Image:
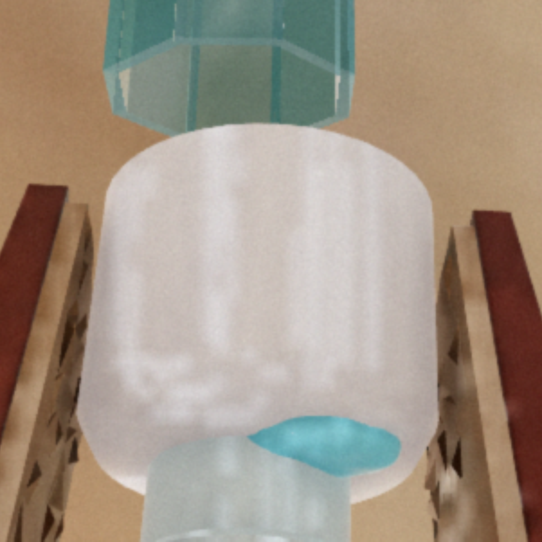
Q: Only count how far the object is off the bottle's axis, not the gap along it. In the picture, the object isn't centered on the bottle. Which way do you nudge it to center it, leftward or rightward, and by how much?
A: Leftward, 4 mm
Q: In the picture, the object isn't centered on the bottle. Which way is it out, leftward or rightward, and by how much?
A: Rightward, 4 mm
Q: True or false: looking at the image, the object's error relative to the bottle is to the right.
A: True
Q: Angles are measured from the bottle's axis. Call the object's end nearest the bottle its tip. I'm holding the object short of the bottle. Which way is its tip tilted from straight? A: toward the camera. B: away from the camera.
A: B
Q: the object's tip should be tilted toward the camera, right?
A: yes
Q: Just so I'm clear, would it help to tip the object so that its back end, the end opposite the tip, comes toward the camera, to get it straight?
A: No
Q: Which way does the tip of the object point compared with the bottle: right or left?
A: Right
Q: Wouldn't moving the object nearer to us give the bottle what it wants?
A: Yes
